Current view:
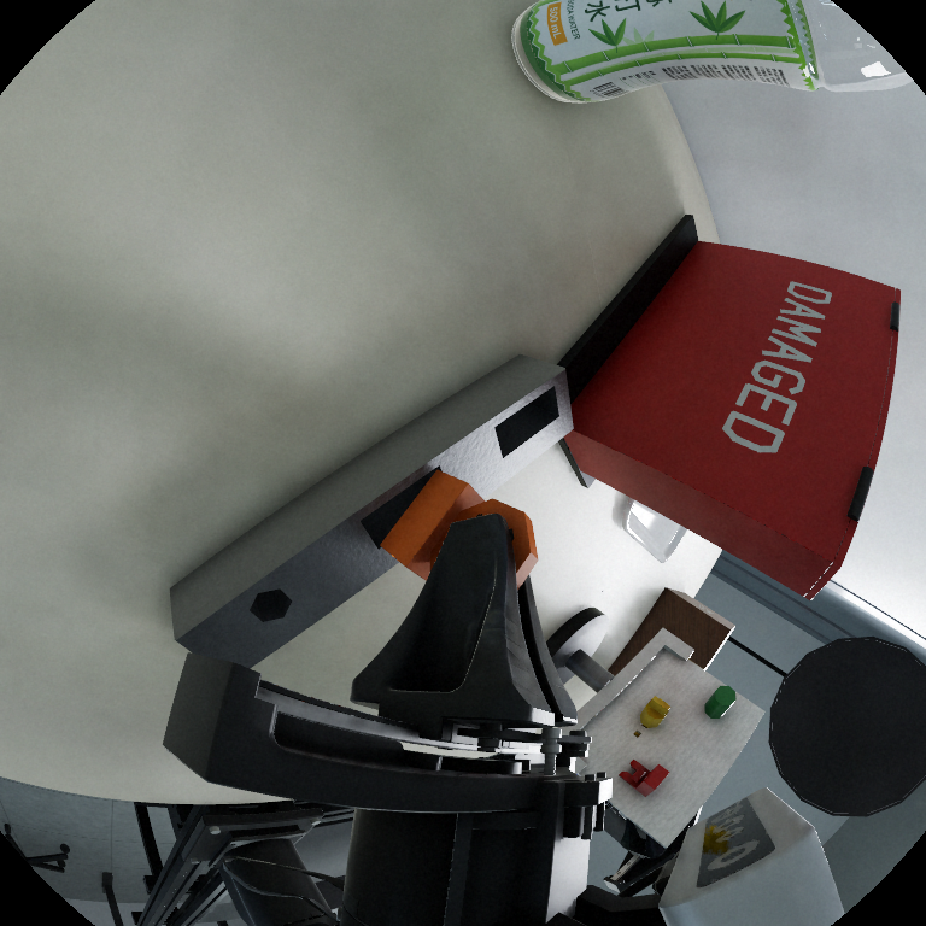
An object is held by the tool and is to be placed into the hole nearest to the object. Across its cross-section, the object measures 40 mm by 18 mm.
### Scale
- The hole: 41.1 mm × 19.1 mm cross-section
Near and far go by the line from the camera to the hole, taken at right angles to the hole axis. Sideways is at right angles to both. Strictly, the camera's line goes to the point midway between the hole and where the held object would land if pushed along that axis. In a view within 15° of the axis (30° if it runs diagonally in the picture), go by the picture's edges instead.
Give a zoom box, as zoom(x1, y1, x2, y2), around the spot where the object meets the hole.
zoom(280, 410, 510, 640)
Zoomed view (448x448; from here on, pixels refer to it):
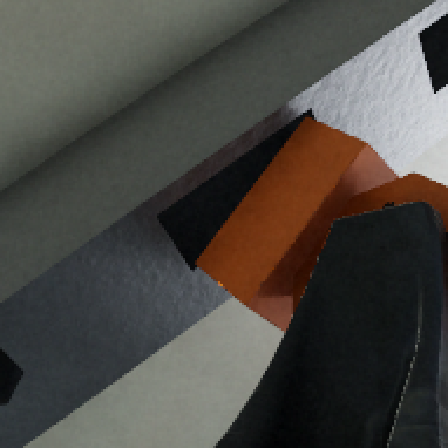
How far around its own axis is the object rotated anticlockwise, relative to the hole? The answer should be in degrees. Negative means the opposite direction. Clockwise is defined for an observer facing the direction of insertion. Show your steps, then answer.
Across its leading end, its midline runs from (220, 282) to (328, 138)
Matched to the hole, that would run from (205, 267) to (339, 155)
So it's rolled about 16° anticlockwise
Answer: 16
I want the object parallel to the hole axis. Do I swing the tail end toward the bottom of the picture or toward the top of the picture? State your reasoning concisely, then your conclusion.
Leading end at (274, 209)
10 mm back along its center line: (300, 225)
If it were straight, that would be at (299, 232)
The difference has a component of 6.1 px toward the top of the picture
At about 4.72 px/mm, that's 6.1 / 4.72 = 1.3 mm
Its tail end leans asin(1.3 / 10) = 7° that way, so its leading end points toward the bottom of the picture
Answer: down
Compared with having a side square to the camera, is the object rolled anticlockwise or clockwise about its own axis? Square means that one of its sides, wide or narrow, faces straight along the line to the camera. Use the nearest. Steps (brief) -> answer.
Across its leading end, its midline runs from (220, 282) to (328, 138)
Square to the camera, that would run from (227, 286) to (322, 133)
So it's rolled about 7° clockwise
Answer: clockwise
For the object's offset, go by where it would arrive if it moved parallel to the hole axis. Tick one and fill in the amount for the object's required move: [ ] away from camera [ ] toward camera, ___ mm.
Toward camera, 4.9 mm
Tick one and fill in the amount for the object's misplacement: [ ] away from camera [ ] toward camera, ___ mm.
Away from camera, 4.9 mm
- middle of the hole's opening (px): (250, 190)
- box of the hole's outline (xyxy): [156, 107, 335, 271]
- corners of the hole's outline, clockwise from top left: (156, 215), (311, 107), (335, 167), (192, 271)
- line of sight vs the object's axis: 40°
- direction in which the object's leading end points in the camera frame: [-0.62, -0.23, 0.75]
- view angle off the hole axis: 43°
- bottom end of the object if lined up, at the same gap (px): (261, 200)
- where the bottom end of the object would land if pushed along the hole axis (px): (264, 199)
